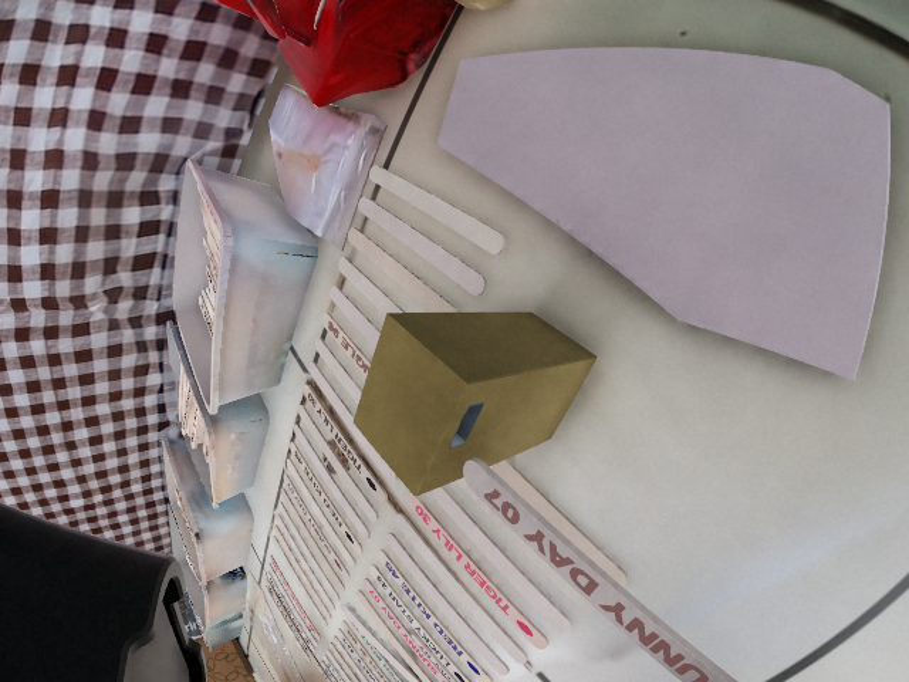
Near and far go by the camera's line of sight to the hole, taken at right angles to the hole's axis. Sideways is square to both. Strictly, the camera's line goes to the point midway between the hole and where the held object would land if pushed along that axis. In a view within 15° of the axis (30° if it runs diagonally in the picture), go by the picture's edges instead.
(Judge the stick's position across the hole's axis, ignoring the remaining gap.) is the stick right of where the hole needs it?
no

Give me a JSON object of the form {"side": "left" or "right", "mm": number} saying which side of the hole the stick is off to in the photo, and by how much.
{"side": "left", "mm": 7.4}

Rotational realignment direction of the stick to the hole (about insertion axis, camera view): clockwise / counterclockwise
clockwise

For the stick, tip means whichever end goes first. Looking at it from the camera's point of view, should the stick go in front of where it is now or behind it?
front

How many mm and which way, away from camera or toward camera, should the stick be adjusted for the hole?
1.4 mm toward the camera.

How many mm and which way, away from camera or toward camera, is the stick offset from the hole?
1.4 mm away from the camera.

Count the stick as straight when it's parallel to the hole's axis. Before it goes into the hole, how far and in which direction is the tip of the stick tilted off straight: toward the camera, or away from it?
4.4° away from the camera

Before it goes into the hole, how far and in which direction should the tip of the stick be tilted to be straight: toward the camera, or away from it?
4.4° toward the camera

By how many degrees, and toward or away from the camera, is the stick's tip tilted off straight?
4.4 degrees, away from the camera.
